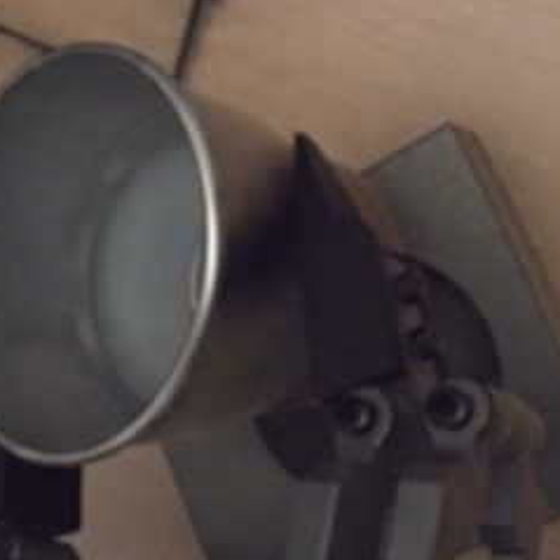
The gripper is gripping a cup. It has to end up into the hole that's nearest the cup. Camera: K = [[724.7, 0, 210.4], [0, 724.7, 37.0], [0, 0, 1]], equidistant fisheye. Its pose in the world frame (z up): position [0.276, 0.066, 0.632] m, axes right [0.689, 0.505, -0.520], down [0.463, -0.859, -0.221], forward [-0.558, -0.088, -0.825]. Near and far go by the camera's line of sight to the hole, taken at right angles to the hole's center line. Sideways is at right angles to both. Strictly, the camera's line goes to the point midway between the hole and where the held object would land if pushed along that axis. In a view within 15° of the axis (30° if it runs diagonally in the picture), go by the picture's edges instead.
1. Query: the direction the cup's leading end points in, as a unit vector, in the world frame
[0.15, -0.04, -0.99]
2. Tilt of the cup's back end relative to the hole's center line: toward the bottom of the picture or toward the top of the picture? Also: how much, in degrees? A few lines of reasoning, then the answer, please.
Leading end at (287, 280)
50 mm back along its center line: (164, 266)
If it were straight, that would be at (182, 296)
The difference has a component of 35.6 px toward the top of the picture
At about 4.72 px/mm, that's 35.6 / 4.72 = 7.5 mm
Its back end leans asin(7.5 / 50) = 9° that way, so its leading end points toward the bottom of the picture
Answer: 9° up
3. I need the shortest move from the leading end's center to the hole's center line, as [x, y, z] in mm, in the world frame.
[32.5, -11.3, 0.0]
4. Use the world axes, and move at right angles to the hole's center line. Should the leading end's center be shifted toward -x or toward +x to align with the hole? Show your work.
Move toward the bottom of the picture ≈ 33.5 mm, along [0.84, -0.54, 0.00]
Move away from the viewer ≈ -7.9 mm, along [-0.54, -0.84, 0.00]
x: 33.5 × 0.84 + -7.9 × -0.54 = 32.4 mm
Answer: +x
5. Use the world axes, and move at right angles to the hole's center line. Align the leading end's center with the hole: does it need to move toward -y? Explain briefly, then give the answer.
Move toward the bottom of the picture ≈ 33.5 mm, along [0.84, -0.54, 0.00]
Move away from the viewer ≈ -7.9 mm, along [-0.54, -0.84, 0.00]
y: 33.5 × -0.54 + -7.9 × -0.84 = -11.5 mm
Answer: yes
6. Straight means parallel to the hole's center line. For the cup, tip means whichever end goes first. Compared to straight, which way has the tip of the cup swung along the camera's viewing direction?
Toward the camera
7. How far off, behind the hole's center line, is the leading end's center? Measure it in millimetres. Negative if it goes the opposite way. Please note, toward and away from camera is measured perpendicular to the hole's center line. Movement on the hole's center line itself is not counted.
7.9
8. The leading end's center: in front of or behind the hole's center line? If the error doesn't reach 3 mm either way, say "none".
behind
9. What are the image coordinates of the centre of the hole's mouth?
(365, 383)
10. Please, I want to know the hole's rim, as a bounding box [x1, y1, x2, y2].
[245, 250, 501, 508]
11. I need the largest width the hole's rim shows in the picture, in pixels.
262
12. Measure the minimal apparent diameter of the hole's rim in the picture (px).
252
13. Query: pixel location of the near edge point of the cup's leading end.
(400, 230)
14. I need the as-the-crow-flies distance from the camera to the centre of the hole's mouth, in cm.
19.8 cm
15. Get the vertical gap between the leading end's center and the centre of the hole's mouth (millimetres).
6.8
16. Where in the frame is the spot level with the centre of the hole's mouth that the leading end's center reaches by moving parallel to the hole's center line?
(298, 278)
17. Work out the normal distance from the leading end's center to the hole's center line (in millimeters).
34.4
